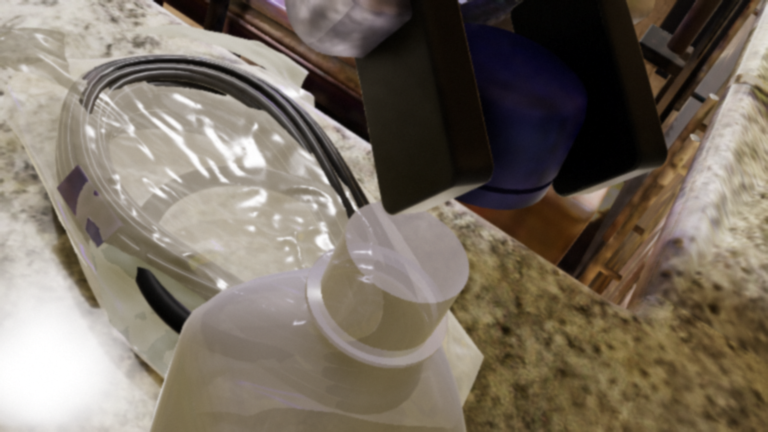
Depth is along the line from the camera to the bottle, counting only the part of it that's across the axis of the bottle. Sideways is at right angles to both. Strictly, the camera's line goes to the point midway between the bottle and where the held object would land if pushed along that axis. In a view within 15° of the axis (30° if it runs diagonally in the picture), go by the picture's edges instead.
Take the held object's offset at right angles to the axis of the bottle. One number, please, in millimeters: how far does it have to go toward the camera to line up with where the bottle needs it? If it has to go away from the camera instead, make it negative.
+1.7 mm
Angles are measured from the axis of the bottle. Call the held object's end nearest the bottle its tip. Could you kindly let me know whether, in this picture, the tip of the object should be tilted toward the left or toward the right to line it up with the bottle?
The tip should be tilted toward the left.
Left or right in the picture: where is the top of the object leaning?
Left
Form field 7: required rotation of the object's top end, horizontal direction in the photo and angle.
Right, 5°
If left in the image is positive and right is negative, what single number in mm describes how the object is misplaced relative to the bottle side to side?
-1.4 mm
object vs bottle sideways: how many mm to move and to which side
1.4 mm, left
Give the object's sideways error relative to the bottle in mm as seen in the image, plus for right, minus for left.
+1.4 mm
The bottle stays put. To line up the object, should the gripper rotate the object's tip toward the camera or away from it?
Rotate the tip 5° away from the camera.
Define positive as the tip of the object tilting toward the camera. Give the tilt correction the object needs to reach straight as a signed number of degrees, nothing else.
-5
